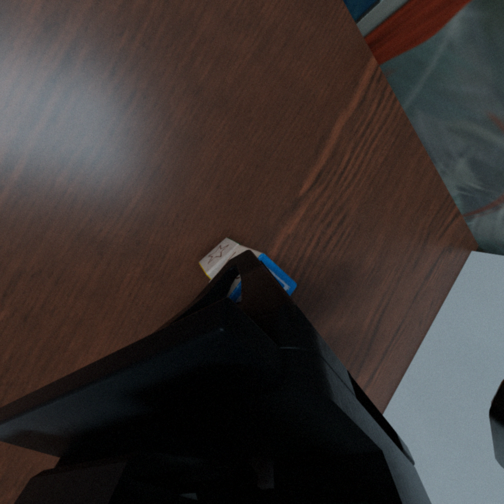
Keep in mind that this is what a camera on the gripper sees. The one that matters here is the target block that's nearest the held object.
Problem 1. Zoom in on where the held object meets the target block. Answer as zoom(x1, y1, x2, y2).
zoom(180, 230, 300, 350)
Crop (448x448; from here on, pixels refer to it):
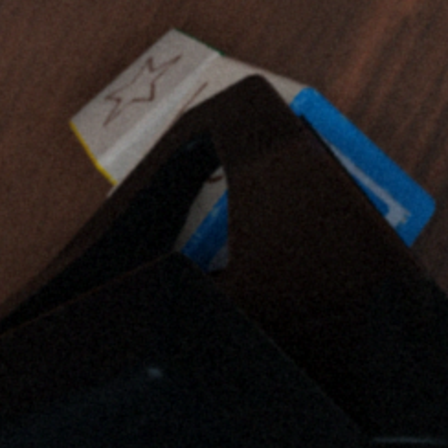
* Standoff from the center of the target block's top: 12 mm
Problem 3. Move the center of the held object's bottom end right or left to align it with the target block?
Right
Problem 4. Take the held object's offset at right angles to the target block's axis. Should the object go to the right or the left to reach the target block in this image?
The right
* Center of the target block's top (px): (211, 163)
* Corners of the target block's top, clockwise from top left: (94, 167), (223, 49), (313, 159), (199, 271)
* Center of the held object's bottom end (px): (225, 174)
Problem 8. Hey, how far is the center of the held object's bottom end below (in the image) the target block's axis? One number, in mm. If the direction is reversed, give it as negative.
-2
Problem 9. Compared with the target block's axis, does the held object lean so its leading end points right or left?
Left
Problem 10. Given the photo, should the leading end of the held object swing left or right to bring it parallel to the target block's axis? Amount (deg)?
Right, 3°
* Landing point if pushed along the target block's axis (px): (203, 153)
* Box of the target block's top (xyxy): [94, 49, 313, 271]
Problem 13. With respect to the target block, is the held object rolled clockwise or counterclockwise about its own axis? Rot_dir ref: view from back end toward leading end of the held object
Counterclockwise
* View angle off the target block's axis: 27°
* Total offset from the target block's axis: 3 mm
